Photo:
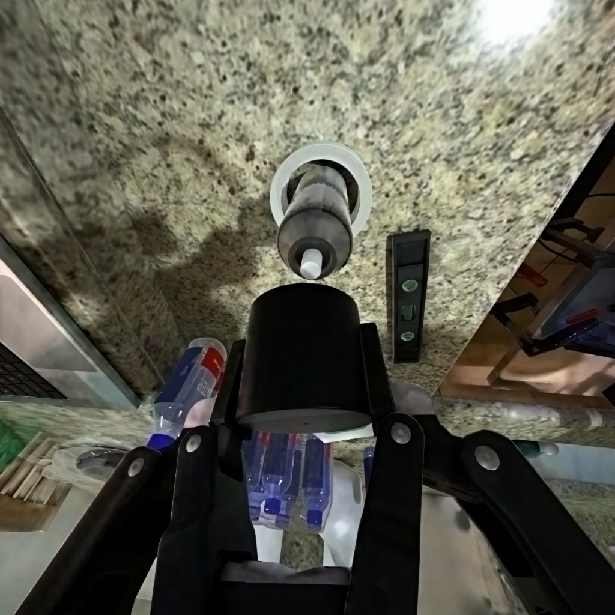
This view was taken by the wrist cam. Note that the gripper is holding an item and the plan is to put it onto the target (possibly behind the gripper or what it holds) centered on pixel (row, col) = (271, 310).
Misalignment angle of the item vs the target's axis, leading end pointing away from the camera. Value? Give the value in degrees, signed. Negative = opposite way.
-15

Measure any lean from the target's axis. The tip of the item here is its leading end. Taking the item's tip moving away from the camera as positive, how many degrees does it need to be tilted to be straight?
15°

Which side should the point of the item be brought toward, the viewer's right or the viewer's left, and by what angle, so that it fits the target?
The viewer's right, 8°

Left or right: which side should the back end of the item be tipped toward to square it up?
Left

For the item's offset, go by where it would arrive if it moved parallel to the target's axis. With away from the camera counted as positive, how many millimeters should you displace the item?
-5.8 mm

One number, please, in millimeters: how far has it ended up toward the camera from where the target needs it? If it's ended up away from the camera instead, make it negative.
-5.8 mm
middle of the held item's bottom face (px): [304, 317]
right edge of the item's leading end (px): [356, 318]
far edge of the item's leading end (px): [299, 341]
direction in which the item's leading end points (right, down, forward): [-0.02, -0.82, 0.57]
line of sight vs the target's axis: 32°
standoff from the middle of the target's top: 32.1 mm
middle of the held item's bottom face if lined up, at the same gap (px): [305, 308]
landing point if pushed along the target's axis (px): [309, 280]
